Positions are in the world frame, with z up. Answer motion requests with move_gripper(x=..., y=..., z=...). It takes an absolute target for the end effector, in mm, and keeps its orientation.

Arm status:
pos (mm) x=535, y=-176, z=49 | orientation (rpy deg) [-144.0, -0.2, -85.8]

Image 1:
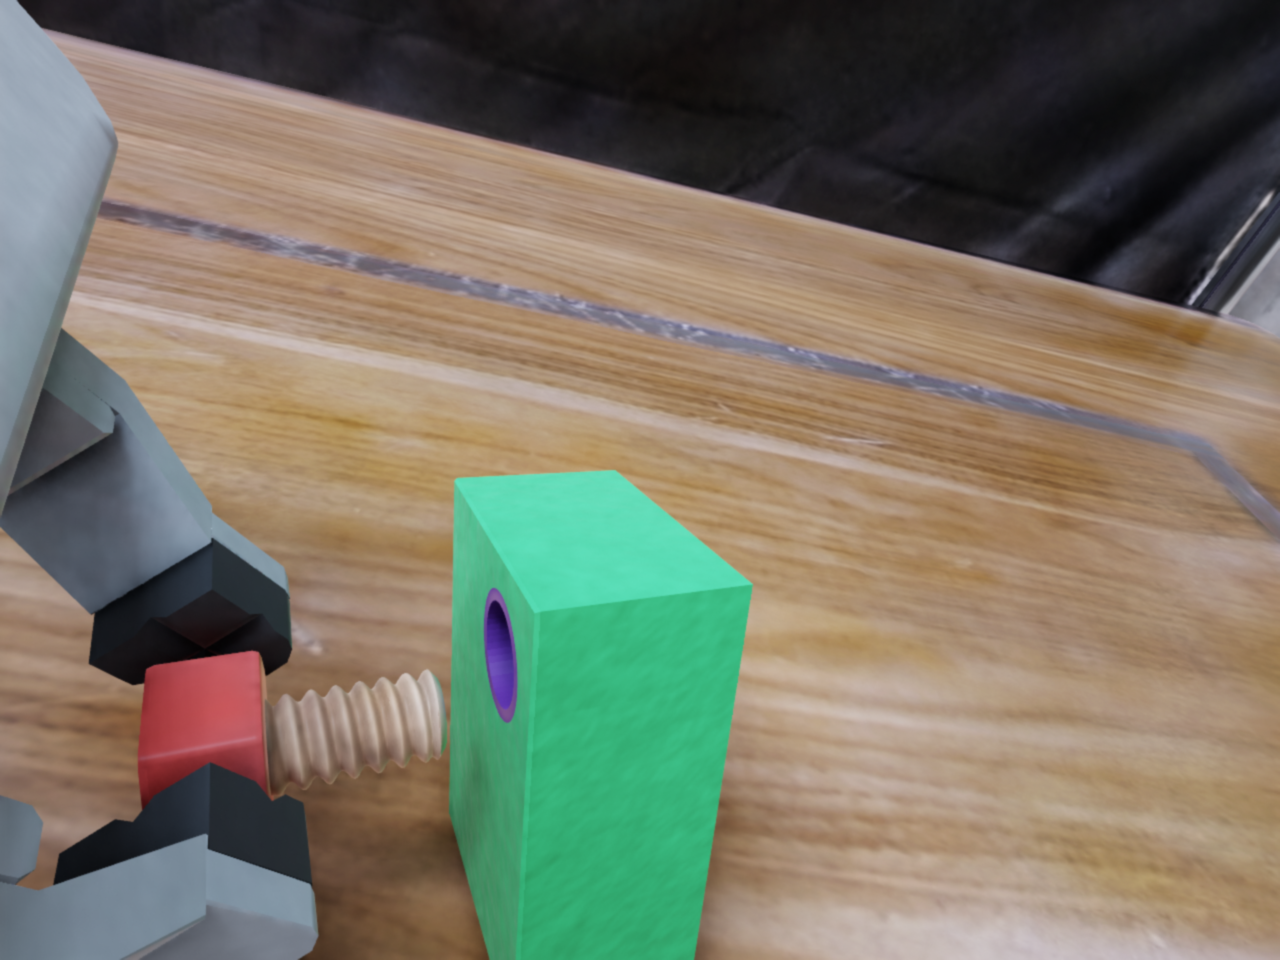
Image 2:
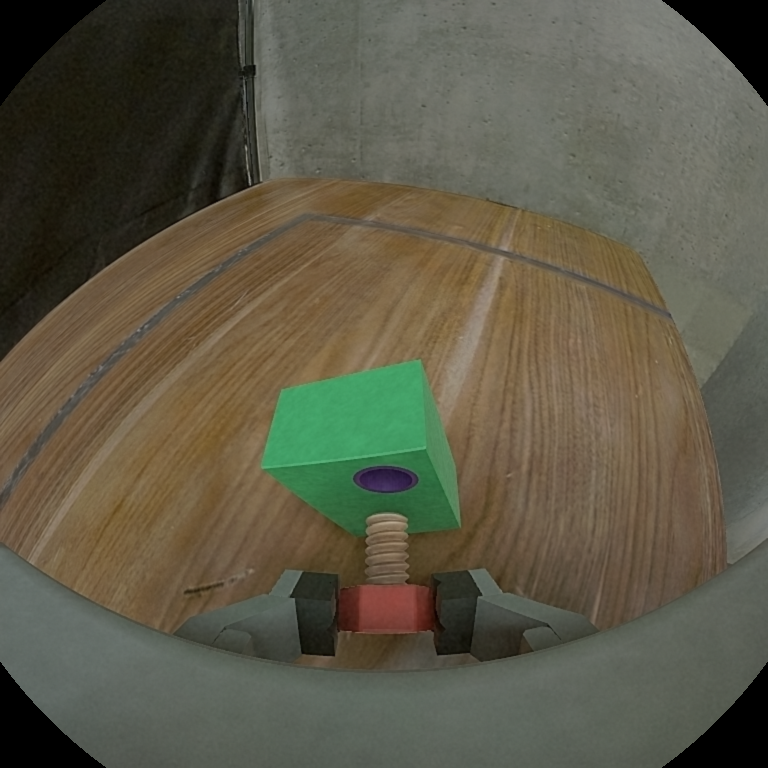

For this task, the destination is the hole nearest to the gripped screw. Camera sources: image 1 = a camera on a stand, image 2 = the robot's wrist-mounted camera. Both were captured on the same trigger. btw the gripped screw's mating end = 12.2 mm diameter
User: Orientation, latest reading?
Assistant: [-144.0, -0.2, -85.8]

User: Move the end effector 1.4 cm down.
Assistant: move_gripper(x=535, y=-176, z=35)
